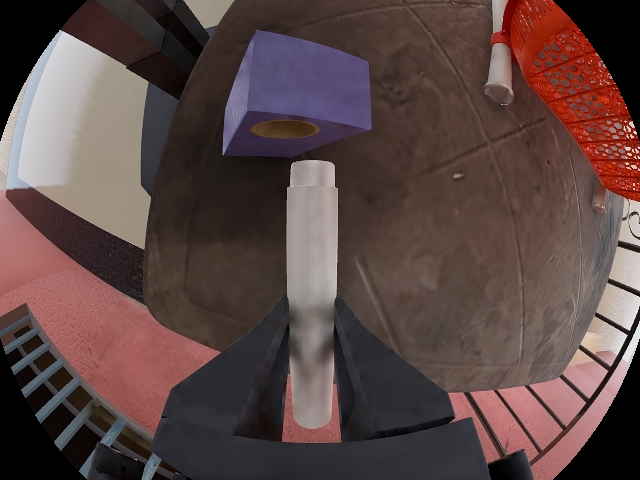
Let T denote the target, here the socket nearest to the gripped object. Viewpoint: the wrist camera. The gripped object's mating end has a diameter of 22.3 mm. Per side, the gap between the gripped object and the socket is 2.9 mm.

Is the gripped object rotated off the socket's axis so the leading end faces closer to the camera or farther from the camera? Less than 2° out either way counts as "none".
farther

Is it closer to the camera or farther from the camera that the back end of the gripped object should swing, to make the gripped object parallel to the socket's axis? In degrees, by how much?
farther, 2.8°

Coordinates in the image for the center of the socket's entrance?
(284, 130)

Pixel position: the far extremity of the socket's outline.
(286, 137)

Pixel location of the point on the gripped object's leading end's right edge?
(334, 164)

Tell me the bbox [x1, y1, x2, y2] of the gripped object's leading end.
[291, 159, 334, 167]

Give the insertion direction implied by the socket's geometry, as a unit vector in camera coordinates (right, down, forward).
[0.01, -0.98, -0.19]

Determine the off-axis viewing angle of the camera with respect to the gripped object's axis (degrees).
79.6°

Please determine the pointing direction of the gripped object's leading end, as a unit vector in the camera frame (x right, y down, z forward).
[0.01, -0.99, -0.15]

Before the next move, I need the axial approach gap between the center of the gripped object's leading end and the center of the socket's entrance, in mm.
15.7 mm

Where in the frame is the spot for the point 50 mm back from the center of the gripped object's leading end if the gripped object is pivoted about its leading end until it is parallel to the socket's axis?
(312, 274)

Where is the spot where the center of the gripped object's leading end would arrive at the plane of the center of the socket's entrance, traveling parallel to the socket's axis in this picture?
(313, 130)

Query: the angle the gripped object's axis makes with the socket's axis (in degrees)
2.8°
